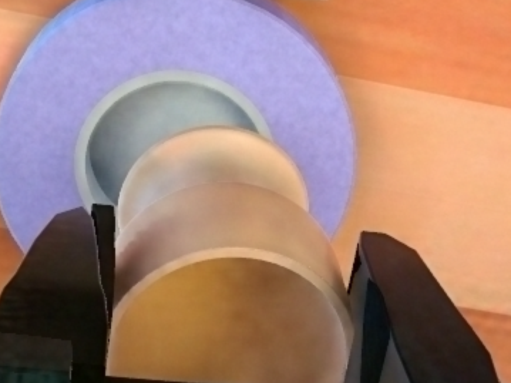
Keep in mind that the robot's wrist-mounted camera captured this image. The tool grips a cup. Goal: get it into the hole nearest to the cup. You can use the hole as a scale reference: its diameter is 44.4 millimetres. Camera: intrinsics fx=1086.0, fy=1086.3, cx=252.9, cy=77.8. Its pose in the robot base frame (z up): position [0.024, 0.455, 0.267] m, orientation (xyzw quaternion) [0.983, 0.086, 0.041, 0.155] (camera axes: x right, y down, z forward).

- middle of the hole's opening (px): [175, 166]
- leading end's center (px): [213, 211]
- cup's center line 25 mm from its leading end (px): [219, 270]
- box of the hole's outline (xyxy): [85, 80, 265, 247]
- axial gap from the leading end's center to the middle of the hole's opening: 26 mm
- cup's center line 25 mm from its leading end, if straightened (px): [215, 263]
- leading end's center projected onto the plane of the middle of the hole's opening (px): [211, 165]
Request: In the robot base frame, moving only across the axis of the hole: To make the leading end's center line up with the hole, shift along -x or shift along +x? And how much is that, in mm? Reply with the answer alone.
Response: 9 mm -x
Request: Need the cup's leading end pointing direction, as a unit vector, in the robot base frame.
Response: [-0.04, 0.05, -1.00]
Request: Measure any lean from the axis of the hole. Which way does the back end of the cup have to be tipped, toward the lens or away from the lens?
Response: Toward the lens
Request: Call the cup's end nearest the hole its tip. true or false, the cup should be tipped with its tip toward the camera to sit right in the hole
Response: false
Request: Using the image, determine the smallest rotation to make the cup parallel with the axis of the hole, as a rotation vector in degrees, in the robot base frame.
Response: [-3, -2, 0]
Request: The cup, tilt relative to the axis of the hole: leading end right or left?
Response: left
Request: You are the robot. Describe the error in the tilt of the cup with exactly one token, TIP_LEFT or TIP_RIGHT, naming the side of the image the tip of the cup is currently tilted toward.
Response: TIP_LEFT
